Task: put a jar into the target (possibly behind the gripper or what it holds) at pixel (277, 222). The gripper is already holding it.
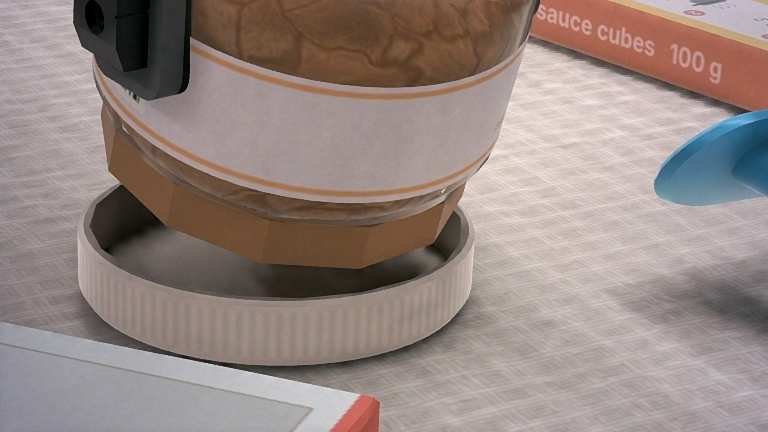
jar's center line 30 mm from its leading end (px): (310, 32)
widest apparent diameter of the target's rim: 371 px
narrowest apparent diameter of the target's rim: 141 px
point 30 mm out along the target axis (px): (281, 85)
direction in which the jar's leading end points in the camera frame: [-0.21, 0.80, 0.56]
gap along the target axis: 14 mm
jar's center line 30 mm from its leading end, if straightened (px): (285, 15)
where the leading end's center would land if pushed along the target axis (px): (280, 220)

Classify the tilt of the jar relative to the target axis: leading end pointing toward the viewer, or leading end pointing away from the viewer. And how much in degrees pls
away, 13°

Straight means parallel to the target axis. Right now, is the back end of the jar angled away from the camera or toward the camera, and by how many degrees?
Toward the camera, 13 degrees

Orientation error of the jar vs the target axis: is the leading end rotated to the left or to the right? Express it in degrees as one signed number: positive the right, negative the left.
-10

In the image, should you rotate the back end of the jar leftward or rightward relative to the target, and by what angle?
Leftward, 10°

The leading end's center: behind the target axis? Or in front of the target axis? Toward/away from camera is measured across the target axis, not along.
behind

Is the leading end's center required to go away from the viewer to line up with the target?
no

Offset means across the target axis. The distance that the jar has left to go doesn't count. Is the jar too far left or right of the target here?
right
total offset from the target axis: 1 mm
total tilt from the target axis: 16°
